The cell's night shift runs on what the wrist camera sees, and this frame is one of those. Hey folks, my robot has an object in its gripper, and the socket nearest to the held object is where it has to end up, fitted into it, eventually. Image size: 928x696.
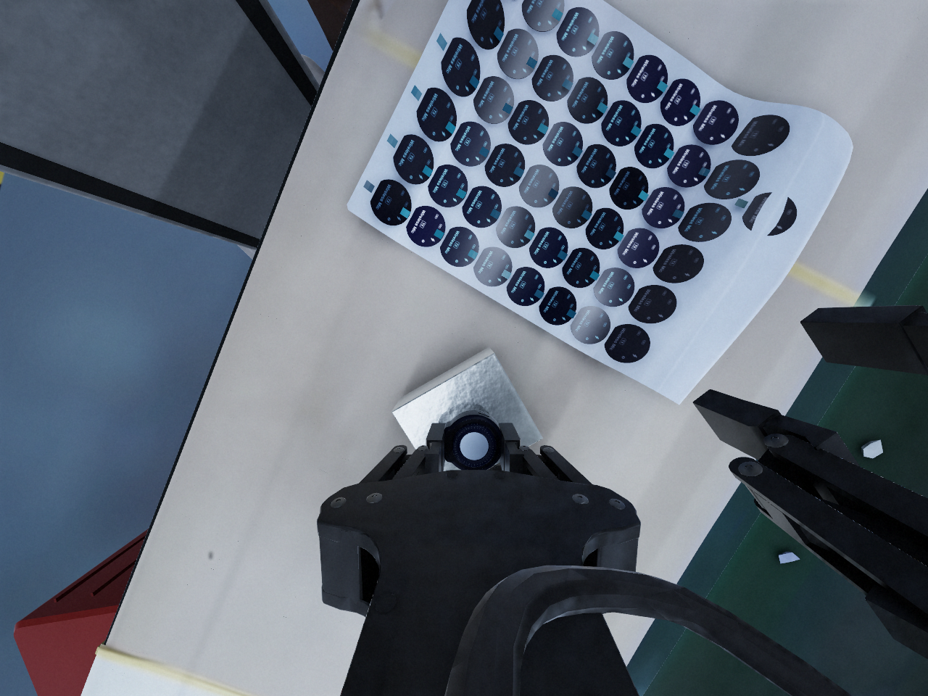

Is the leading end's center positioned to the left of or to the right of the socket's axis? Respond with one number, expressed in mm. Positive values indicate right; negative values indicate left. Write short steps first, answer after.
Leading end at (471, 436), socket at (465, 428)
Gap along the axis ≈ 19.5 mm
Pushed straight in, it lands at (470, 422)
Its miss has a component of 4.9 px right
Scale that way ≈ 1.68 px/mm
Offset = 4.9 / 1.68 = 2.9 mm
=> 2.9
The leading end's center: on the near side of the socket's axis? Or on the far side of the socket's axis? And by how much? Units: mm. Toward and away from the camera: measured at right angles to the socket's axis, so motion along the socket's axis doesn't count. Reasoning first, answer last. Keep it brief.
Leading end at (471, 436), socket at (465, 428)
Gap along the axis ≈ 19.5 mm
Pushed straight in, it lands at (470, 422)
Its miss has a component of 5.2 px to the near side
Scale that way ≈ 1.61 px/mm
Offset = 5.2 / 1.61 = 3.2 mm
=> near side, 3.2 mm
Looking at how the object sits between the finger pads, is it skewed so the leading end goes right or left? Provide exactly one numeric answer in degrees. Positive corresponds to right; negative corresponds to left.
0
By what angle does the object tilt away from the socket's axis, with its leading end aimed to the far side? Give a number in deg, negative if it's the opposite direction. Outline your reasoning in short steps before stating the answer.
If it were straight, the object would be seen about 24° from end-on
It's seen about 21° from end-on
Its tail end leans 24 - 21 = 3° to the near side, so its leading end points to the far side
=> 3
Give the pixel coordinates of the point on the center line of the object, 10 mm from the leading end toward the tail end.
(472, 444)
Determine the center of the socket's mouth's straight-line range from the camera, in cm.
17.6 cm
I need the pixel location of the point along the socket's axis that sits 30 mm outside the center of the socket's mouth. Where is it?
(467, 452)
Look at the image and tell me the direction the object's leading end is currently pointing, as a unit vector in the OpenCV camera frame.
[0.00, -0.06, 1.00]
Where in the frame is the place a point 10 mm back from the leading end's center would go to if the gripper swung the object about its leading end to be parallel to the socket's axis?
(472, 445)
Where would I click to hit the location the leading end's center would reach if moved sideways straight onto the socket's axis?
(466, 443)
